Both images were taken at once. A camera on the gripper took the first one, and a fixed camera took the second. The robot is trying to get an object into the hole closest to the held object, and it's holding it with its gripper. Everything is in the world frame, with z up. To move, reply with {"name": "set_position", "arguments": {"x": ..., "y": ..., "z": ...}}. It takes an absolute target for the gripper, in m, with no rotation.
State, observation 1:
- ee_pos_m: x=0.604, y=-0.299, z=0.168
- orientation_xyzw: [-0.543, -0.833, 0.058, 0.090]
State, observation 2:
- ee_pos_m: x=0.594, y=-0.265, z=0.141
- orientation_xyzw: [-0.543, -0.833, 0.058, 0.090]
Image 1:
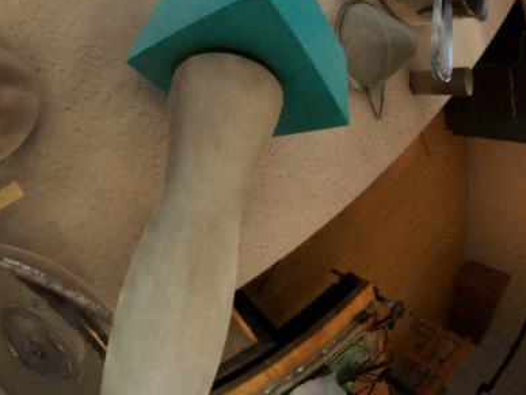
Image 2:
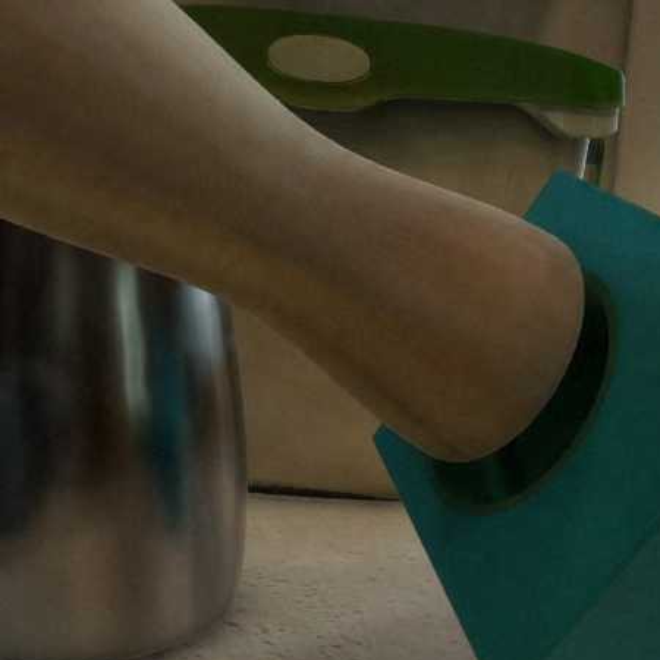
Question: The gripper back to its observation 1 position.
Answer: {"name": "set_position", "arguments": {"x": 0.604, "y": -0.299, "z": 0.168}}

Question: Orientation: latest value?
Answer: [-0.543, -0.833, 0.058, 0.090]

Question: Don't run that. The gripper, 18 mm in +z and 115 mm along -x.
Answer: {"name": "set_position", "arguments": {"x": 0.479, "y": -0.265, "z": 0.159}}
